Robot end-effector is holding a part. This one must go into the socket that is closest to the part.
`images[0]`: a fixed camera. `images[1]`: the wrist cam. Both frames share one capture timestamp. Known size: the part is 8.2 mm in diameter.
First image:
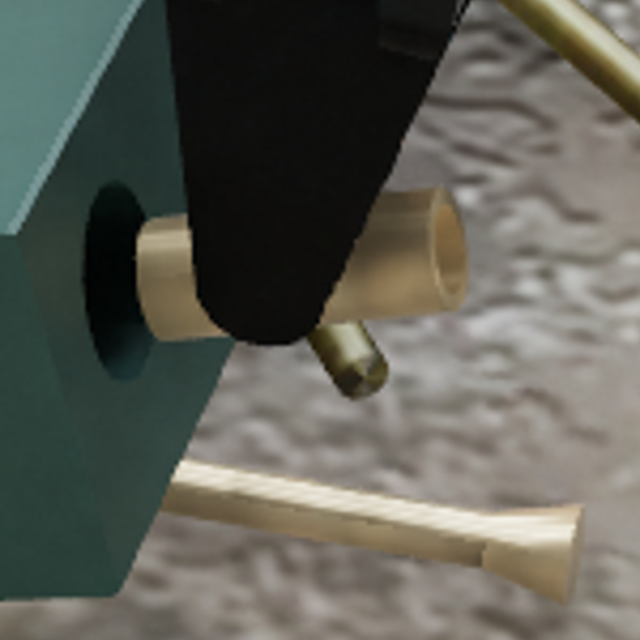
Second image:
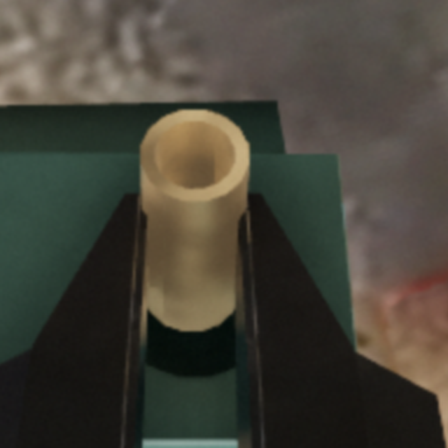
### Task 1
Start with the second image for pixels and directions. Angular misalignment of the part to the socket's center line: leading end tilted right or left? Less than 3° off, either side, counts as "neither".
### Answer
neither
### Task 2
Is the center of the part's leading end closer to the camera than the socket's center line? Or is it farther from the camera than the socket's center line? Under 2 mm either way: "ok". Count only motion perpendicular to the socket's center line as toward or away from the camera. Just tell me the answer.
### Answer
ok
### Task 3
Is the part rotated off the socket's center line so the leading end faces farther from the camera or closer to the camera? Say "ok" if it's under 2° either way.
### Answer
farther
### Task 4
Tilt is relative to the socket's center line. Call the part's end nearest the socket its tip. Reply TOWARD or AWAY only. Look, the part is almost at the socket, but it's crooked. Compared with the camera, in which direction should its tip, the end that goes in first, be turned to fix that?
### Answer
TOWARD
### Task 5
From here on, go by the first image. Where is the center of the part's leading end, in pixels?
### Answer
[158, 279]
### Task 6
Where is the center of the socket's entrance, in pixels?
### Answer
[120, 282]
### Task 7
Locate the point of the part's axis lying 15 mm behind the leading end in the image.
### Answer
[367, 257]
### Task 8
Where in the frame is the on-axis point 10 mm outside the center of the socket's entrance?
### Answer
[259, 274]
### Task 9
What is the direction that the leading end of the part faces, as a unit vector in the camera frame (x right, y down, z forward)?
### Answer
[-0.94, 0.08, 0.33]
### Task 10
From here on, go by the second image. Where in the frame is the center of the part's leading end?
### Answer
[191, 287]
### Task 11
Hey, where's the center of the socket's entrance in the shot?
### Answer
[192, 305]
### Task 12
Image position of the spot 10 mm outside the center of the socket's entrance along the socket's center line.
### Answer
[197, 241]
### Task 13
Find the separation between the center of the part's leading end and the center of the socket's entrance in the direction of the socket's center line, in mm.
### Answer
2.7
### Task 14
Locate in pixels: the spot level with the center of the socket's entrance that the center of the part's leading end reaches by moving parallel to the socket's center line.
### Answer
[190, 303]
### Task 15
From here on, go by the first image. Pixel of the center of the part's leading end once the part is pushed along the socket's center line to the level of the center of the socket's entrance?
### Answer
[121, 281]
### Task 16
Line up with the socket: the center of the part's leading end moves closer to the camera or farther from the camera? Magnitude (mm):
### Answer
0.2 mm closer
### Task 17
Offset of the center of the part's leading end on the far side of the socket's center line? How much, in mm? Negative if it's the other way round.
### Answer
+0.2
